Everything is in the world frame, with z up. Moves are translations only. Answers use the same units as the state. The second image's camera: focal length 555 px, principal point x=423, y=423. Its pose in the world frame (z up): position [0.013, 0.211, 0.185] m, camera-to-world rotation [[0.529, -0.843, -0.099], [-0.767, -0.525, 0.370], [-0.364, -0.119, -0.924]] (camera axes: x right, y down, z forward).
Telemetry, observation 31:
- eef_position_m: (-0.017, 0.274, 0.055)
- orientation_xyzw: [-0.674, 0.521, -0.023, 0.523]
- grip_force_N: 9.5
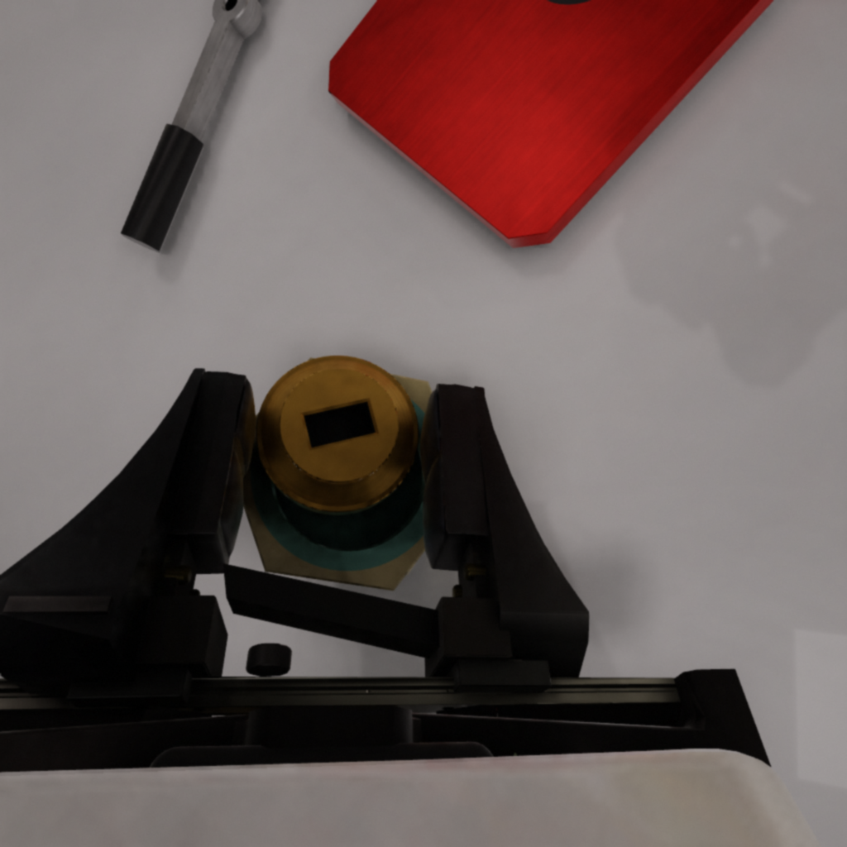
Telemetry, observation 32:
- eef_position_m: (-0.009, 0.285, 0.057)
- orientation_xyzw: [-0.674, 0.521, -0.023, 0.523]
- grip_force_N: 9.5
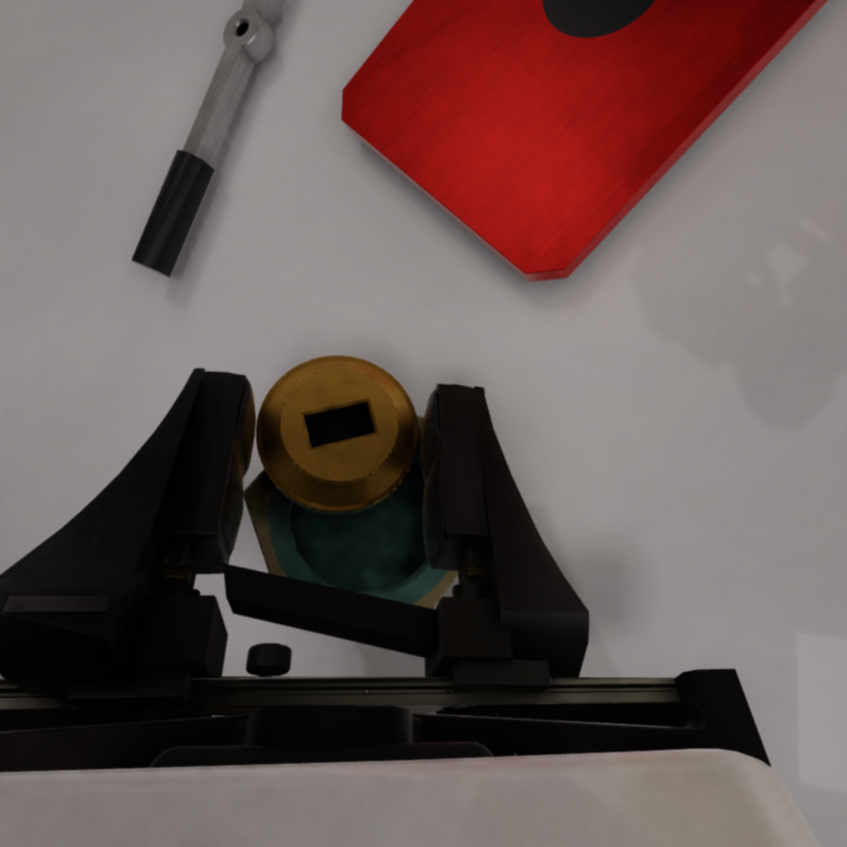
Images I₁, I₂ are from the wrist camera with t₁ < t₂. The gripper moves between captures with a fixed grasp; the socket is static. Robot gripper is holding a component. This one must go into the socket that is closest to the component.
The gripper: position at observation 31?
(-0.017, 0.274, 0.055)
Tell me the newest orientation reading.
[-0.674, 0.521, -0.023, 0.523]
